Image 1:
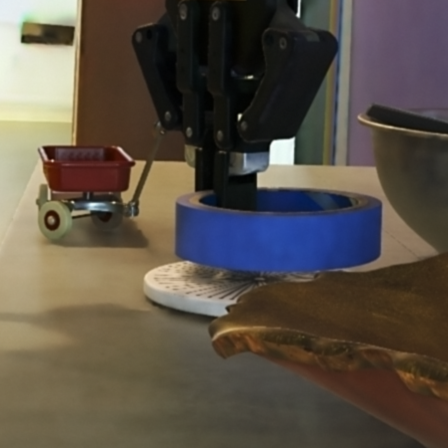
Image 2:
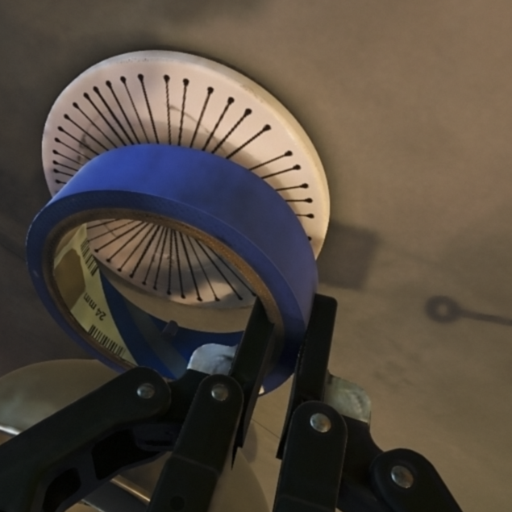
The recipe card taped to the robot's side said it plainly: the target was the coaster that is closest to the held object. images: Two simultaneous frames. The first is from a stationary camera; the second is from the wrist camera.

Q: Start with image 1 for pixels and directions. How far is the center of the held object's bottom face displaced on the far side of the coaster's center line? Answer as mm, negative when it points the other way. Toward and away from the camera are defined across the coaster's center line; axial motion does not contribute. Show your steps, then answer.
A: Image 1: leading end at (278, 252), coaster at (260, 279)
Image 2: leading end at (180, 261), coaster at (170, 205)
Let g be the gap along the axis, d the offset away from image 1's camera, and s the offset to the right in image 1
s ≈ 7.5 mm
In image 1 it looks 12.7 mm out along the axis: 0.98 g + 0.2 d = 12.7
In image 2 it looks 13.3 mm across the axis (right is positive): 0.97 d - 0.23 s = 13.3
Solving: g = 9.8 mm, d = 15.5 mm
=> 15.5

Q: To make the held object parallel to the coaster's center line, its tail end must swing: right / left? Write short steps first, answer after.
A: Leading end at (278, 252)
20 mm back along its center line: (278, 209)
If it were straight, that would be at (279, 209)
The difference has a component of 1.3 px left
At about 2.18 px/mm, that's 1.3 / 2.18 = 0.6 mm
Its tail end leans asin(0.6 / 20) = 2° that way, so its leading end points right
=> right

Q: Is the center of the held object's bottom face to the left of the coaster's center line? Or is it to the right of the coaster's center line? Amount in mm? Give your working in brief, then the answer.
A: Leading end at (278, 252), coaster at (260, 279)
Gap along the axis ≈ 9.8 mm
Pushed straight on, it lands at (277, 273)
Its miss has a component of 16.6 px right
Scale that way ≈ 2.2 px/mm
Offset = 16.6 / 2.2 = 7.5 mm
=> right, 7.5 mm

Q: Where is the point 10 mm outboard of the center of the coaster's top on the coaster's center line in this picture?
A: (261, 257)

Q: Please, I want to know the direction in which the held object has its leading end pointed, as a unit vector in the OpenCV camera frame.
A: [-0.01, 1.00, 0.08]

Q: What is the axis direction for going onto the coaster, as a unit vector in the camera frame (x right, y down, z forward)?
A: [-0.04, 1.00, 0.08]

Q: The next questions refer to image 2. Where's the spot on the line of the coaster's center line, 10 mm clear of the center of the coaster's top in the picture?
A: (159, 223)

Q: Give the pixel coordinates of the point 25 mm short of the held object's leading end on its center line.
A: (153, 312)

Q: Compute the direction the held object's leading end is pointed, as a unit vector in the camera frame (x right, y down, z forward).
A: [0.38, -0.63, 0.67]

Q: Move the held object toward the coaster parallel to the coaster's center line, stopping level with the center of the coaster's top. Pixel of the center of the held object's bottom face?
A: (190, 243)
